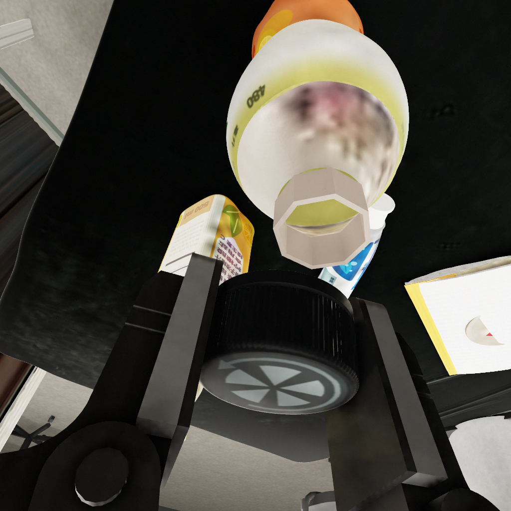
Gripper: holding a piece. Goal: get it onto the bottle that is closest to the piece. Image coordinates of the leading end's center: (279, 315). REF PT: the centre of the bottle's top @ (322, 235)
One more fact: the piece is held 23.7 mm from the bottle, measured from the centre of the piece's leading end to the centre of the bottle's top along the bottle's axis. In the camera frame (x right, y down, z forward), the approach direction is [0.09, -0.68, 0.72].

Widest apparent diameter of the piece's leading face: 145 px
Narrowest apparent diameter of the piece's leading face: 80 px
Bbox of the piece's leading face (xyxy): [209, 269, 353, 349]
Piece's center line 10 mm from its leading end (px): (276, 357)
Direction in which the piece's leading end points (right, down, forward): [0.11, -0.73, 0.67]
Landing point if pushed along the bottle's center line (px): (282, 244)
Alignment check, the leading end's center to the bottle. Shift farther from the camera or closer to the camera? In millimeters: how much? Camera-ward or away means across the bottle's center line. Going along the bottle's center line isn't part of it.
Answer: 3.0 mm closer
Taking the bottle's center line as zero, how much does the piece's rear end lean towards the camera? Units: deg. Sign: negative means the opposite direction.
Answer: -3.9
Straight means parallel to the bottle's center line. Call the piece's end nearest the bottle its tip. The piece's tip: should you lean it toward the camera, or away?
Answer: away
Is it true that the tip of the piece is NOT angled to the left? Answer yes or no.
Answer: yes
